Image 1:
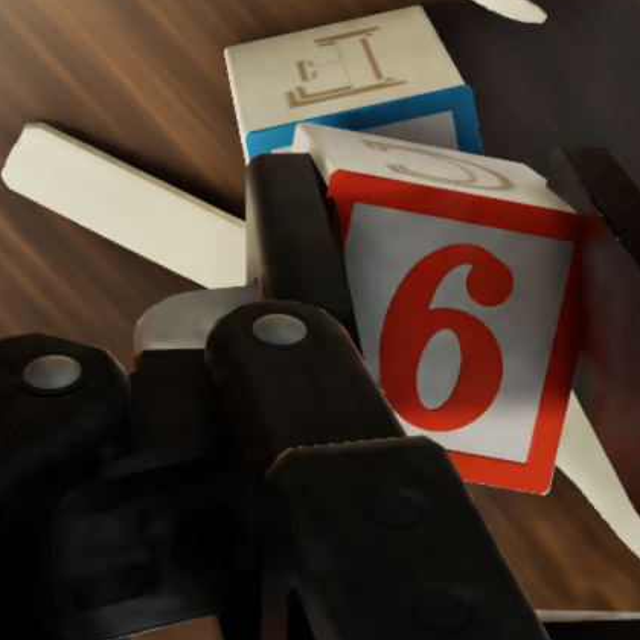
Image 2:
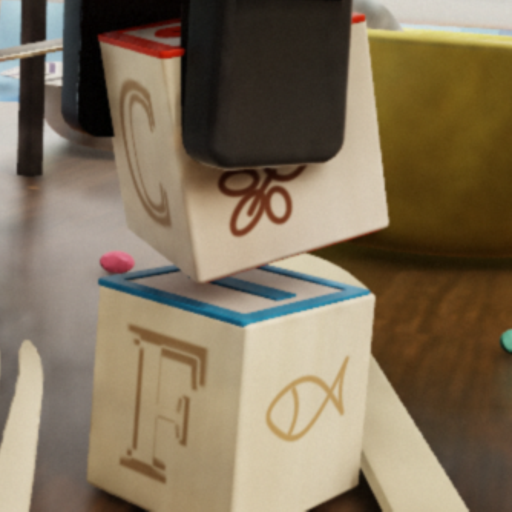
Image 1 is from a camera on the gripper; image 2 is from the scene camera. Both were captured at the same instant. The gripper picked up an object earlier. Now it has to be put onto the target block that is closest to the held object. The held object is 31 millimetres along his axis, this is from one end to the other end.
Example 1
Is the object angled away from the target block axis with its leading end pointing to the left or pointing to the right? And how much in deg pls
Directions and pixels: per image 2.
Right, 11 degrees
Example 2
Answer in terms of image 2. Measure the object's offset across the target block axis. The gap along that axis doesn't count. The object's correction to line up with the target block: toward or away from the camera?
Toward
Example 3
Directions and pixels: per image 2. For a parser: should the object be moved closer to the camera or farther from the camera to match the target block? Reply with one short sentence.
It should be moved closer to the camera.
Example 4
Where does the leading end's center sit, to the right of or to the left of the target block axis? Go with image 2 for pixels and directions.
Right
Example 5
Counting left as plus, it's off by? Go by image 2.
-2 mm
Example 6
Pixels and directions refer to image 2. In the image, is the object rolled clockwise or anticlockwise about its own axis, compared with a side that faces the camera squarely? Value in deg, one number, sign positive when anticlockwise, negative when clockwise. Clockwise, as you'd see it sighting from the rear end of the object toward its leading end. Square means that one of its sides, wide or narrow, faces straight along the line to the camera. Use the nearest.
23
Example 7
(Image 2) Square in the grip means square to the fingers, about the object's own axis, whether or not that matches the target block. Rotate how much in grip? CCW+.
+11°
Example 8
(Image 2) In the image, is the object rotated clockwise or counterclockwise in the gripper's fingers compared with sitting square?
clockwise
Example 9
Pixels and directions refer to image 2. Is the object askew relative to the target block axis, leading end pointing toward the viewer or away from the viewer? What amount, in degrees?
Away, 8 degrees
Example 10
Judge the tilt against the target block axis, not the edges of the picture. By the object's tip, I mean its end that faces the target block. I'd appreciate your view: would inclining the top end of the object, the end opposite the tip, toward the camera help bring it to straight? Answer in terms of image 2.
No
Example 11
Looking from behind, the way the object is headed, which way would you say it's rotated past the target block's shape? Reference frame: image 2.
Clockwise.
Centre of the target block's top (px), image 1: [374, 211]
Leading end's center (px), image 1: [387, 259]
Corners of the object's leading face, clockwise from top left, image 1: [296, 119], [527, 163], [477, 397], [249, 355]
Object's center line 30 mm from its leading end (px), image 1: [435, 333]
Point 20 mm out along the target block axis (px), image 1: [401, 291]
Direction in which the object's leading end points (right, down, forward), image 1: [-0.02, -0.07, 1.00]
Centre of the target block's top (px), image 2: [238, 283]
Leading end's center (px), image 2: [254, 229]
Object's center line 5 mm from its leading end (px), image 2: [250, 197]
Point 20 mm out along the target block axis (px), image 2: [248, 146]
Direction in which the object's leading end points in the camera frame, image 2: [0.10, 0.96, 0.27]
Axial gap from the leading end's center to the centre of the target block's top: 8 mm
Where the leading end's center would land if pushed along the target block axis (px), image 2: [251, 280]
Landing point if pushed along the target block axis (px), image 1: [378, 230]
